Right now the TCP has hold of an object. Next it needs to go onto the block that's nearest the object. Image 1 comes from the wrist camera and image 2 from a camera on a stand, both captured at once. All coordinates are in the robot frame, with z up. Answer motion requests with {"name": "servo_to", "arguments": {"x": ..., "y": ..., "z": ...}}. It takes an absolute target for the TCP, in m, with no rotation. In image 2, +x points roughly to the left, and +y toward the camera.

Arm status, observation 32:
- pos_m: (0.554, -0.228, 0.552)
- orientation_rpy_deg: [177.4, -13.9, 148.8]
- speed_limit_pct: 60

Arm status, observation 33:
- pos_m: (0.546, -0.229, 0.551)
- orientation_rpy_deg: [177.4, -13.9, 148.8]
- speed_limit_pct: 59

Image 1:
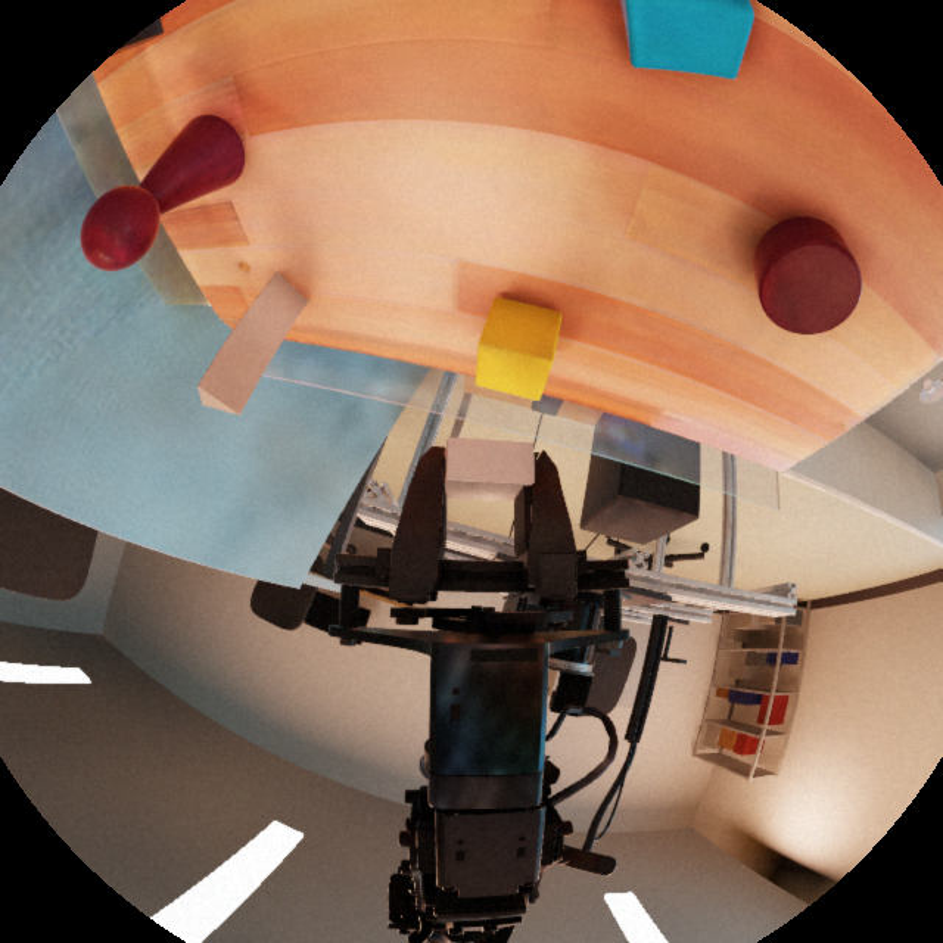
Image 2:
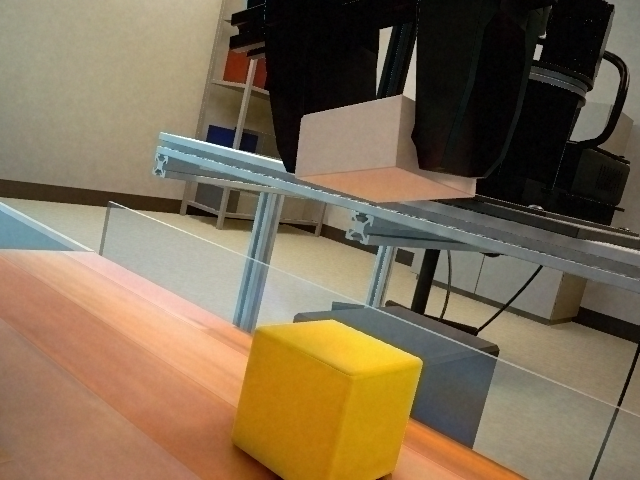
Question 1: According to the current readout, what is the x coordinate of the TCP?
0.546
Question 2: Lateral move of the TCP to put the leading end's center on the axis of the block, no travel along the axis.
{"name": "servo_to", "arguments": {"x": 0.547, "y": -0.230, "z": 0.551}}
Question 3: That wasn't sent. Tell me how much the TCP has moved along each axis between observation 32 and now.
(-0.008, -0.001, -0.001)
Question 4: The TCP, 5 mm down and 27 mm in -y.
{"name": "servo_to", "arguments": {"x": 0.546, "y": -0.256, "z": 0.546}}
